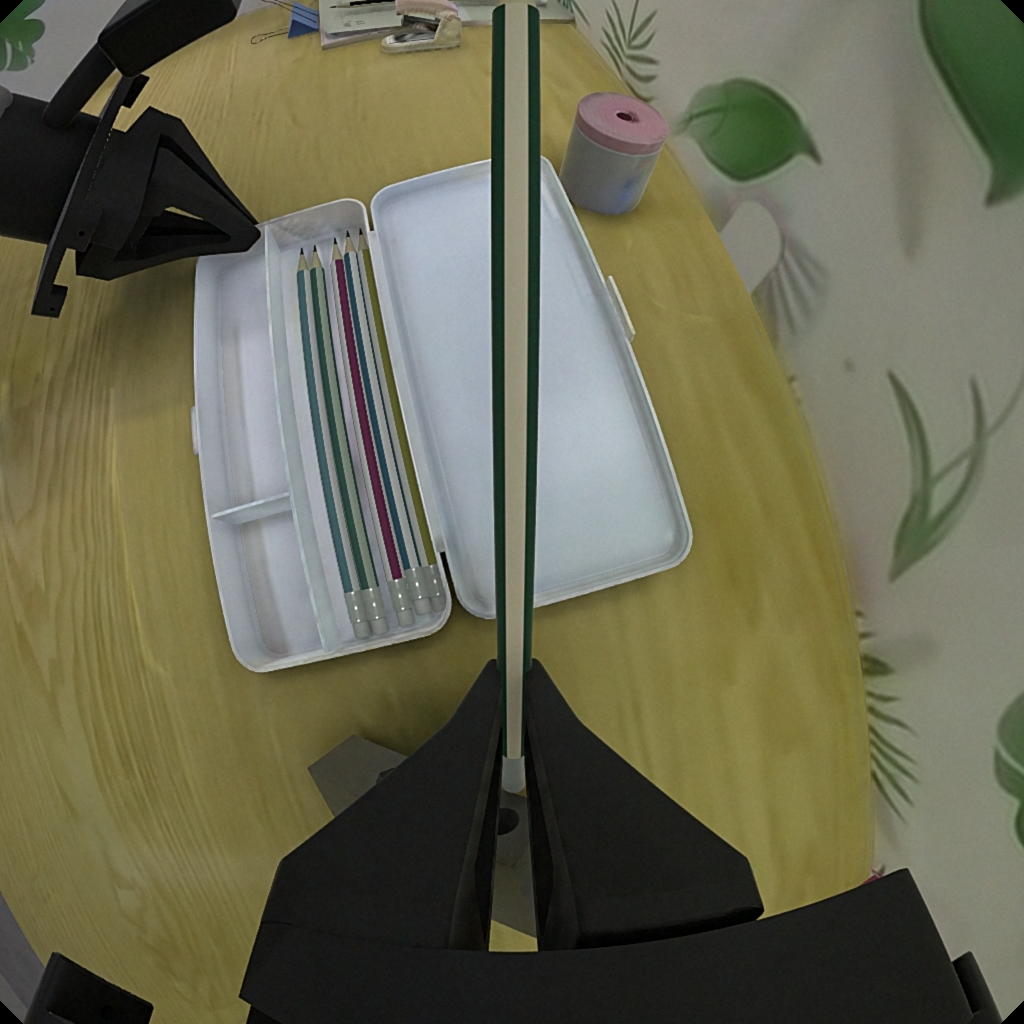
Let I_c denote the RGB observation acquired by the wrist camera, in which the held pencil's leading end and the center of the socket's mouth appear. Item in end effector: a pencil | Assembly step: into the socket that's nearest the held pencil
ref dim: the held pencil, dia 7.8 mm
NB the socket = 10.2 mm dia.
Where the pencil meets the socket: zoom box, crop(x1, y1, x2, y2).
crop(430, 640, 640, 850)
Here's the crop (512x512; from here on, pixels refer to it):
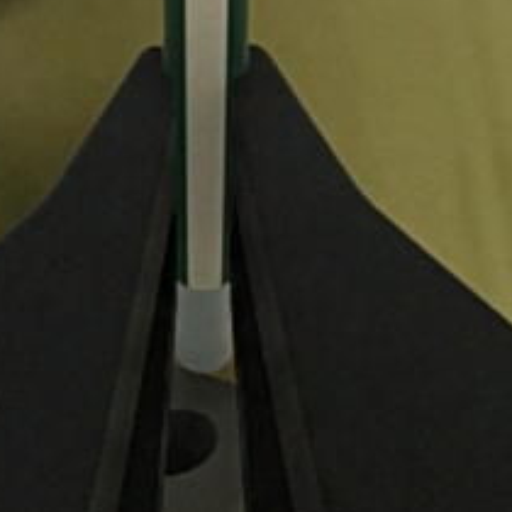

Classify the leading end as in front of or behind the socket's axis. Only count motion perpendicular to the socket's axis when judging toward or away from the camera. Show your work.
Leading end at x=203, y=352, socket at x=171, y=442
Gap along the axis ≈ 1.7 mm
Pushed straight in, it lands at x=206, y=362
Its miss has a component of 67.3 px away from the viewer
Scale that way ≈ 5.93 px/mm
Offset = 67.3 / 5.93 = 11.3 mm
Answer: behind

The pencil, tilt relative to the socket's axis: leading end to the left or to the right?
left

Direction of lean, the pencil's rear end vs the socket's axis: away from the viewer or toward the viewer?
toward
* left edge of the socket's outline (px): x=125, y=455
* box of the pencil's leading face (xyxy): [175, 330, 231, 375]
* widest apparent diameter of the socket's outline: 94 px
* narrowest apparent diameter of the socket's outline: 64 px
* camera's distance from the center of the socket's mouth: 13.8 cm
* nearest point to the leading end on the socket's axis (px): x=168, y=432
